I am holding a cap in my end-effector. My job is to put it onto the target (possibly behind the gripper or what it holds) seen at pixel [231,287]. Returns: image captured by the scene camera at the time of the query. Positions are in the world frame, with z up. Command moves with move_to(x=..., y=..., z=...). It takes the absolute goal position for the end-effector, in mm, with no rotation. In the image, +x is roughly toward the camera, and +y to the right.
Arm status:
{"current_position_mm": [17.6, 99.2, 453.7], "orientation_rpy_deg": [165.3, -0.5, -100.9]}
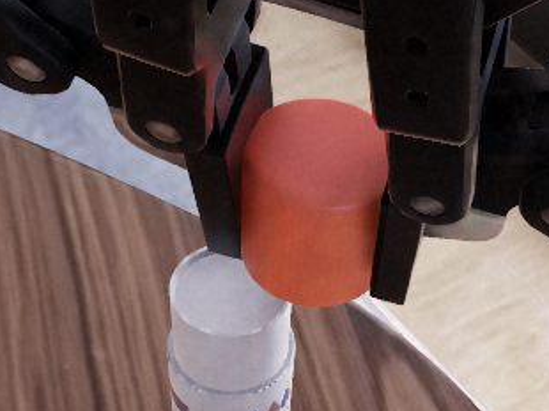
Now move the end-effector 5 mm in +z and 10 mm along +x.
move_to(x=27.6, y=99.2, z=458.7)
